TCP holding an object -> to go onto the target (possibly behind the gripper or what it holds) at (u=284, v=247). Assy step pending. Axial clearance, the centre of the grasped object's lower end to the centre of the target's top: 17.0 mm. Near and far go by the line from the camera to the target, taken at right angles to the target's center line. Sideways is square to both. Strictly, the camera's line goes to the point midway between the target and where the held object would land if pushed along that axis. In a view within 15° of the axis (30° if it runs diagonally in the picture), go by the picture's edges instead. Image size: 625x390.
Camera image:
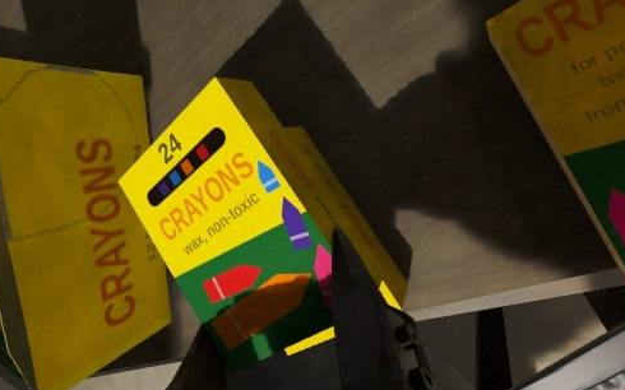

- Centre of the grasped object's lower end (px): (256,214)
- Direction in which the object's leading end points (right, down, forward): [0.45, -0.13, 0.89]
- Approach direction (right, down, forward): [0.53, -0.14, 0.84]
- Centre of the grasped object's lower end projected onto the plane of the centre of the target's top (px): (275,206)
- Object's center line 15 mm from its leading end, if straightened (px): (236,222)
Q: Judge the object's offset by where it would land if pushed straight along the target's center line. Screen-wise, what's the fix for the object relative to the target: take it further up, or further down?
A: Take it further down on the screen.
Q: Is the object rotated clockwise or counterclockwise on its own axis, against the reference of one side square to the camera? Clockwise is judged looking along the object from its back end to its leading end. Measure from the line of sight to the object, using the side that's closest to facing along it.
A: Counterclockwise
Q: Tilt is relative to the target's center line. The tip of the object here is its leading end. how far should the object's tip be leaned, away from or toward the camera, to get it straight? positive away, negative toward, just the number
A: -5°
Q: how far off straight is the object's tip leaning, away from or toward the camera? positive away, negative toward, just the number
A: +5°
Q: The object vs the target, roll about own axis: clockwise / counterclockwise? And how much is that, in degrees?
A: 1 degree counterclockwise
